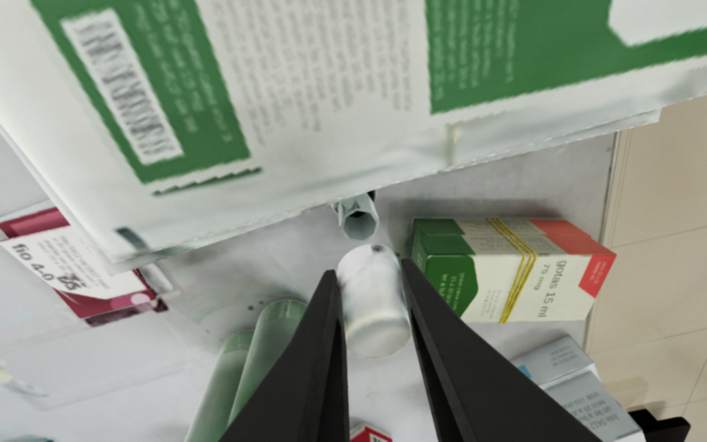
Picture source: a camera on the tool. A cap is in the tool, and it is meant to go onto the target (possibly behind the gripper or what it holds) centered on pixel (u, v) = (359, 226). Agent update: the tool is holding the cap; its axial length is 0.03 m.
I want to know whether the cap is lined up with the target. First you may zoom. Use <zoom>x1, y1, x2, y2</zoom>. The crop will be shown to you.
<zoom>250, 150, 490, 390</zoom>
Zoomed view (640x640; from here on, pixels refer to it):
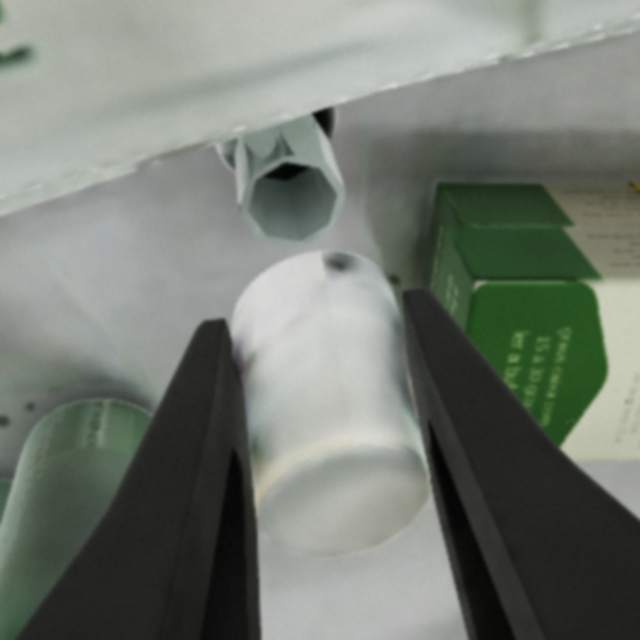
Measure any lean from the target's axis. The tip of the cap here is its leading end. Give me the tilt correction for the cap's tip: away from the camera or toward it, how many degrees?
Away from the camera, 6°
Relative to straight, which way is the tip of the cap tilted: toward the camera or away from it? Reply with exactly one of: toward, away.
toward
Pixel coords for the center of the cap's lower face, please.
x=312, y=313
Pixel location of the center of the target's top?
x=292, y=203
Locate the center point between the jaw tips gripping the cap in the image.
x=318, y=334
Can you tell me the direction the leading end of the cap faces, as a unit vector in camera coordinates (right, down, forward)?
[-0.07, -0.53, 0.84]
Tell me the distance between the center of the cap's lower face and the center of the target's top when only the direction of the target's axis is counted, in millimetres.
27.6 mm
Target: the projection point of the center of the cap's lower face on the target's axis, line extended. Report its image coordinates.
x=311, y=300
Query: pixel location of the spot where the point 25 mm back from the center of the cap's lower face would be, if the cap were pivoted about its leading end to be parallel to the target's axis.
x=337, y=452
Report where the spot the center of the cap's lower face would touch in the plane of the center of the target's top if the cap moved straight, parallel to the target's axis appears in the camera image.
x=293, y=214
